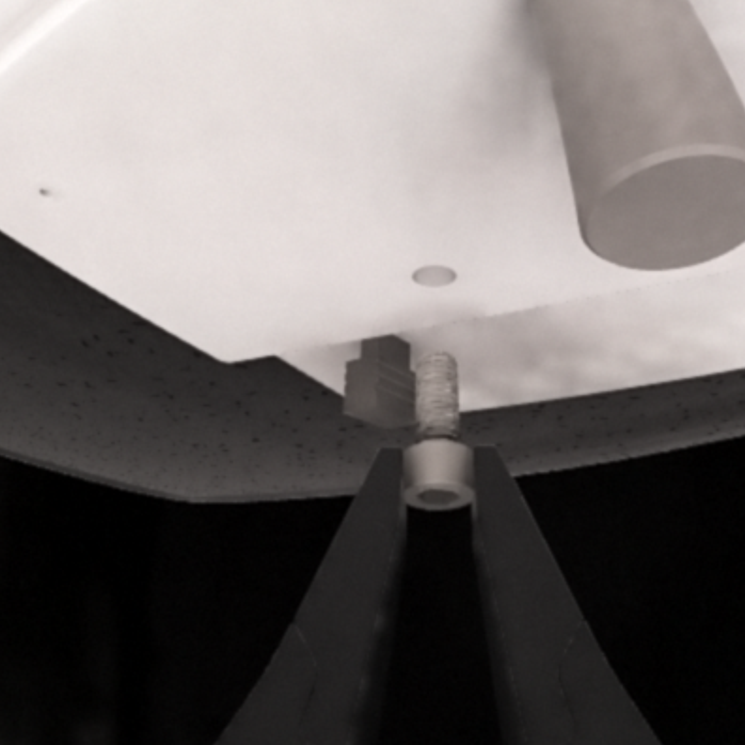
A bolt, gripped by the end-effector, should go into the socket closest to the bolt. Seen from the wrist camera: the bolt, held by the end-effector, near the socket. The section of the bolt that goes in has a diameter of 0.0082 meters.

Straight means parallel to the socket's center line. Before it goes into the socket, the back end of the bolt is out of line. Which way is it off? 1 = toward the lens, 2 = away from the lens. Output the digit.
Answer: 1
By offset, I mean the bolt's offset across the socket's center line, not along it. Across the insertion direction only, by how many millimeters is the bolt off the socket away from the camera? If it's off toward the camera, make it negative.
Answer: +2.2 mm
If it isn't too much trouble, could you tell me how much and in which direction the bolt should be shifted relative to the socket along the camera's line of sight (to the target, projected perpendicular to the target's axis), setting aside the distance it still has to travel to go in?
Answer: 2.2 mm toward the camera
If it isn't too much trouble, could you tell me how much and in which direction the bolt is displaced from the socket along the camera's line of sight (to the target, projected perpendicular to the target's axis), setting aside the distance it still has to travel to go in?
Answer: 2.2 mm away from the camera
